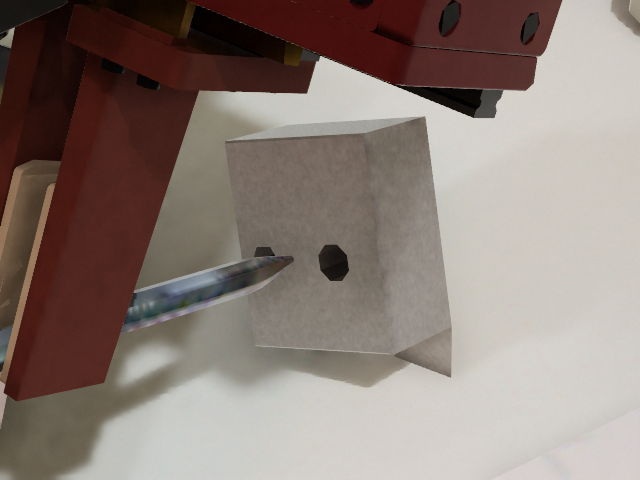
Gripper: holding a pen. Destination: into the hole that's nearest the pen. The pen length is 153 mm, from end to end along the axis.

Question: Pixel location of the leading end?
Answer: (292, 258)
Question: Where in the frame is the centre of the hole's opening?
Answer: (333, 262)
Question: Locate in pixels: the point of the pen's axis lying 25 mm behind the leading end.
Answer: (220, 285)
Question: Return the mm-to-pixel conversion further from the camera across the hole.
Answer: 3.2
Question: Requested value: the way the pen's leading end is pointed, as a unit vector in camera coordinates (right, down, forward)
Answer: [0.61, -0.22, 0.76]
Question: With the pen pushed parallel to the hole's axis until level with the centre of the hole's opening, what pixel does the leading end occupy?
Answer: (329, 245)
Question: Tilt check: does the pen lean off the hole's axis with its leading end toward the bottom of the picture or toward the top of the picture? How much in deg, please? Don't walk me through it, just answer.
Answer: 0.0°
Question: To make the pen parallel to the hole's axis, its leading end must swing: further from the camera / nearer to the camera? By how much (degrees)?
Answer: 0.3° nearer
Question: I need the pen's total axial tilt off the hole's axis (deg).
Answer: 0.3
